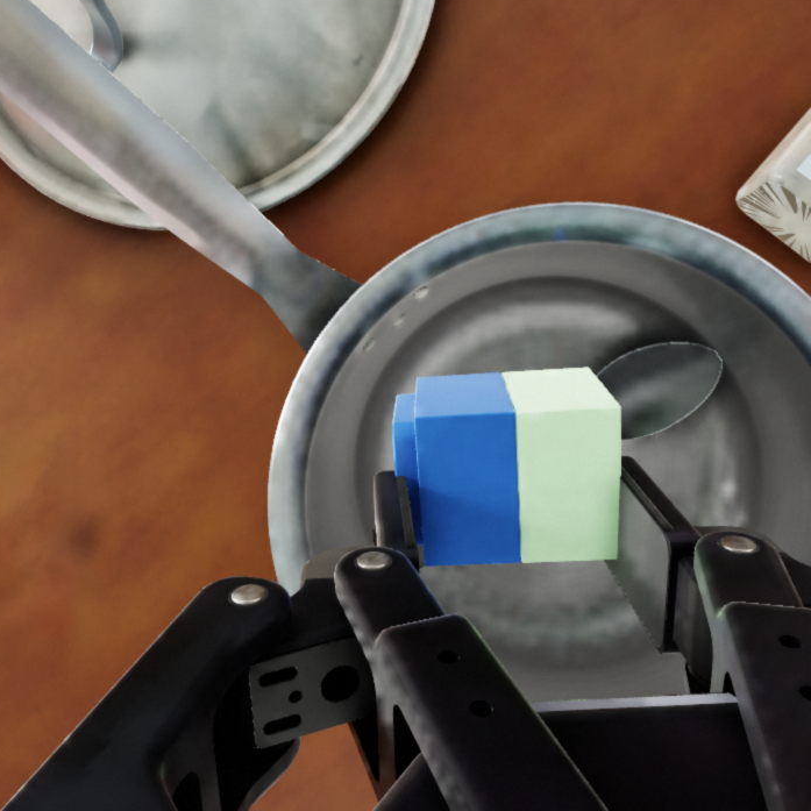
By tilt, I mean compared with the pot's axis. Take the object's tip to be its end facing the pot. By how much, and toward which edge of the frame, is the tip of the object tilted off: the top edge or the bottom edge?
13° toward the top edge
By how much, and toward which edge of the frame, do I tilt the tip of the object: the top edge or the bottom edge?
13° toward the bottom edge
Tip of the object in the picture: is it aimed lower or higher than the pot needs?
higher
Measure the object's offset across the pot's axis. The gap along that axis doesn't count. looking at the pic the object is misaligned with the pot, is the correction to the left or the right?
to the right
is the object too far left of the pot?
yes
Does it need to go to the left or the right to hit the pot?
right
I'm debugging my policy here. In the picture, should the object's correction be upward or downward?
Downward
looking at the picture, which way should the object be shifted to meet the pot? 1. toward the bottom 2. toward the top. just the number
1
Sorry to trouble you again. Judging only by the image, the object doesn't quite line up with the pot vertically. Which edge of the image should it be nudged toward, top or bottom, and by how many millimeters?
Bottom, 20.5 mm
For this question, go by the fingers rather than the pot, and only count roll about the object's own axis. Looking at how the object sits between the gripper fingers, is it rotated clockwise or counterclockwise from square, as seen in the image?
Counterclockwise
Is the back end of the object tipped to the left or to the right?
right
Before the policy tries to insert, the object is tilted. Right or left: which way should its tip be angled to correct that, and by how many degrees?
Right, 5 degrees
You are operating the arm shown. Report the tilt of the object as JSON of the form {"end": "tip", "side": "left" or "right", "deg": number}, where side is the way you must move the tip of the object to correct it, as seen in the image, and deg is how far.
{"end": "tip", "side": "right", "deg": 5}
